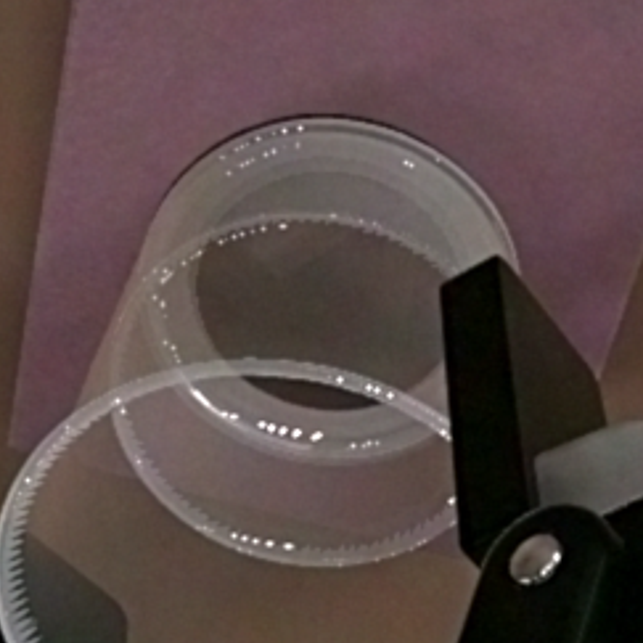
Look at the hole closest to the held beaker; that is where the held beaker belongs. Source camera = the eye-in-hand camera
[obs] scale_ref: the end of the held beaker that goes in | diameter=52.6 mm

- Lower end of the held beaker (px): (329, 289)
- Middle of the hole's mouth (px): (326, 291)
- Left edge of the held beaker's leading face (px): (147, 250)
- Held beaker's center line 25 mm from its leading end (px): (312, 380)
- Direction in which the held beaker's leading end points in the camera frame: [0.12, -0.51, 0.85]
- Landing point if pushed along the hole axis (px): (333, 273)

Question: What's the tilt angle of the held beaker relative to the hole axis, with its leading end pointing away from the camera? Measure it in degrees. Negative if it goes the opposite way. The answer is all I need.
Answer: -1

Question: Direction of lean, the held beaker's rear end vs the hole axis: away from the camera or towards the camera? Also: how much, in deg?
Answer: 1° away

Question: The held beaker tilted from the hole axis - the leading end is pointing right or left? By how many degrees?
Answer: 1° left

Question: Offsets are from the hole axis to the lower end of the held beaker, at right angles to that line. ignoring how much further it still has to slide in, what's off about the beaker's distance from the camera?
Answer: it's too close

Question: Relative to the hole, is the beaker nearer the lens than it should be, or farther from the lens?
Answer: Nearer
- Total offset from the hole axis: 0.31 cm
